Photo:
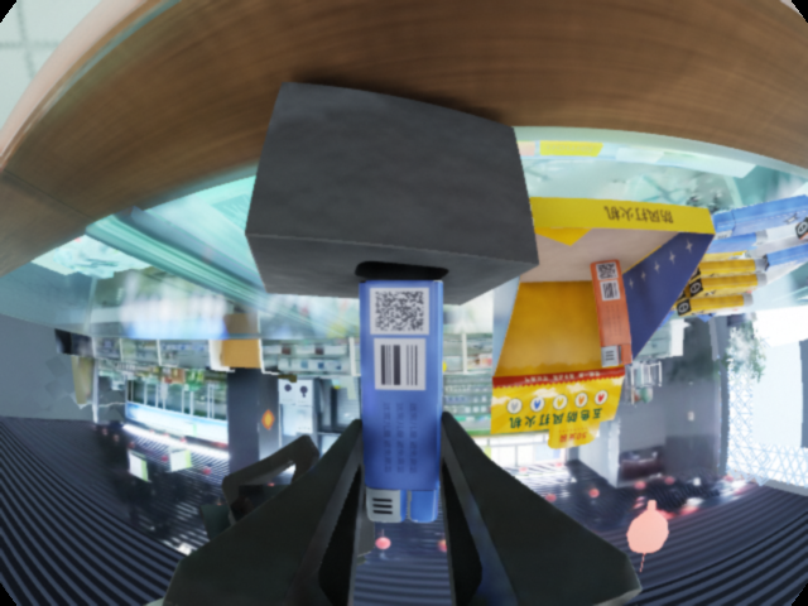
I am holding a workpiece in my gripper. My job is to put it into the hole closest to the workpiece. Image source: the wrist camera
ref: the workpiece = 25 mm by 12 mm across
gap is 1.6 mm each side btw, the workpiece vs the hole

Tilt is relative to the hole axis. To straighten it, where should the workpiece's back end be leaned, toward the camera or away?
It should be leaned toward the camera.
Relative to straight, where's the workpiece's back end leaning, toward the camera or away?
It's leaning away from the camera.
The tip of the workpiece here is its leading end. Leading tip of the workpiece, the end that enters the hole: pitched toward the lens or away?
Toward the lens
